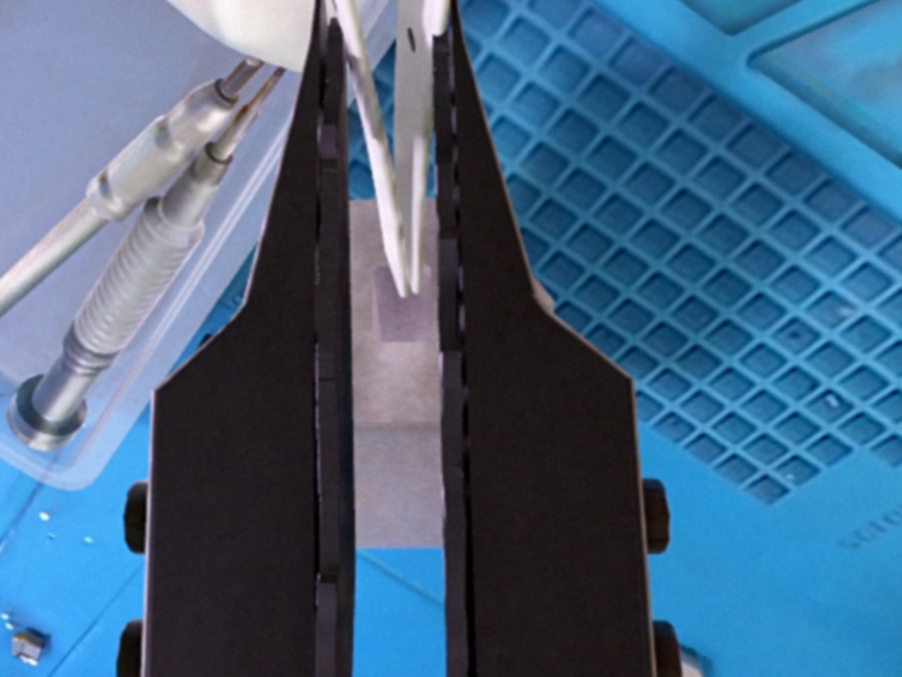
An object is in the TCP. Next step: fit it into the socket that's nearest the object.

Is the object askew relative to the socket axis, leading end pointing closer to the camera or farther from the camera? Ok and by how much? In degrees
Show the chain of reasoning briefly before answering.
Leading end at (403, 269)
30 mm back along its center line: (393, 125)
If it were straight, that would be at (392, 108)
The difference has a component of 17.1 px closer to the camera
At about 7.73 px/mm, that's 17.1 / 7.73 = 2.2 mm
Its tail end leans asin(2.2 / 30) = 4° that way, so its leading end points farther from the camera
=> farther, 4°
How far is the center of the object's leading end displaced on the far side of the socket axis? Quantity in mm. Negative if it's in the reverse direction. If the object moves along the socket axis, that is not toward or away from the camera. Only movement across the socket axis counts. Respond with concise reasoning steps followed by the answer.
Leading end at (403, 269), socket at (402, 302)
Gap along the axis ≈ 2.7 mm
Pushed straight in, it lands at (404, 280)
Its miss has a component of 21.7 px farther from the camera
Scale that way ≈ 6.82 px/mm
Offset = 21.7 / 6.82 = 3.2 mm
=> 3.2
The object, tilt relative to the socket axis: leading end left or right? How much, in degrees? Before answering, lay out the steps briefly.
Leading end at (403, 269)
30 mm back along its center line: (393, 125)
If it were straight, that would be at (392, 108)
The difference has a component of 0.0 px left
At about 10.12 px/mm, that's 0.0 / 10.12 = 0.0 mm
Its tail end leans asin(0.0 / 30) = 0° that way
=> 0°
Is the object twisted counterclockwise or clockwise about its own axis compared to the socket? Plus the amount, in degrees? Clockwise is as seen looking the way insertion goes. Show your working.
Across its leading end, its midline runs from (392, 272) to (414, 266)
Matched to the socket, that would run from (391, 269) to (415, 269)
So it's rolled about 16° counterclockwise
=> counterclockwise, 16°
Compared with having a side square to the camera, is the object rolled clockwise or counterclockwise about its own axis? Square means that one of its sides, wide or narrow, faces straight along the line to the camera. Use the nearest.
counterclockwise
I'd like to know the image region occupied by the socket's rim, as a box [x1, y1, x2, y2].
[371, 264, 432, 342]
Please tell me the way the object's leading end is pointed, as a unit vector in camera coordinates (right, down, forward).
[0.06, 0.47, 0.88]
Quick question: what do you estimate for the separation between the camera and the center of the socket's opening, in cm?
12.7 cm
